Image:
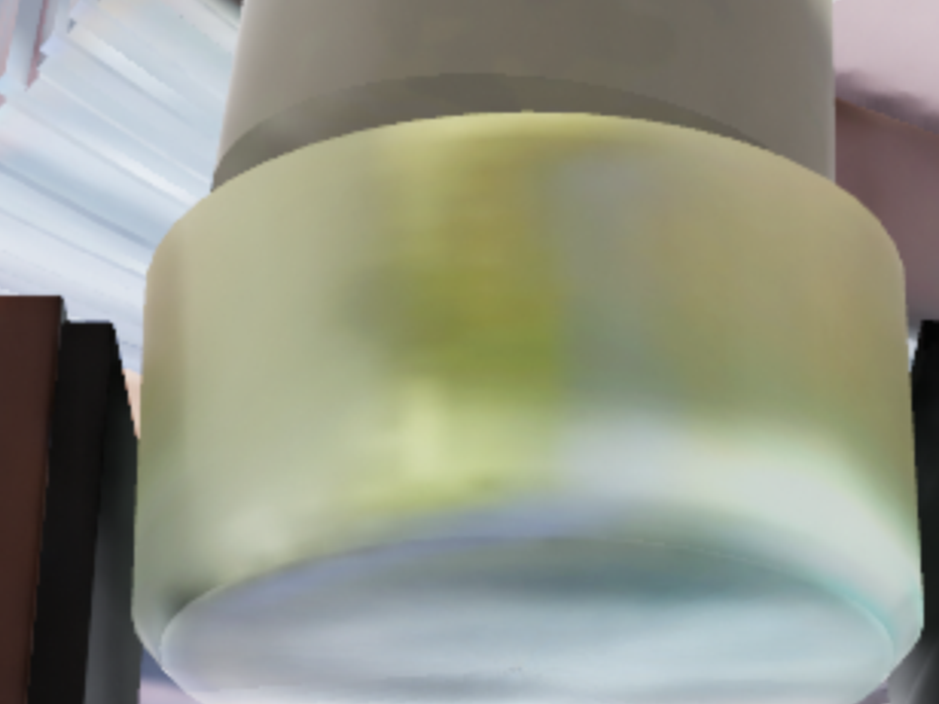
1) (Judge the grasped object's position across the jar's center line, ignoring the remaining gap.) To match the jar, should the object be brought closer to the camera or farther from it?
Closer
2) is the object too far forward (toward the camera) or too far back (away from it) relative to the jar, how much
too far back, 2.6 mm
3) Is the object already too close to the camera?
No
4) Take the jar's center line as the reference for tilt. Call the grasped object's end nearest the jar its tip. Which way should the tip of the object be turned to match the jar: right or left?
Right
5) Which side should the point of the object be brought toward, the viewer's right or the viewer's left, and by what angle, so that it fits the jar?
The viewer's right, 5°
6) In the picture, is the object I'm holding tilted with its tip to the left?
Yes
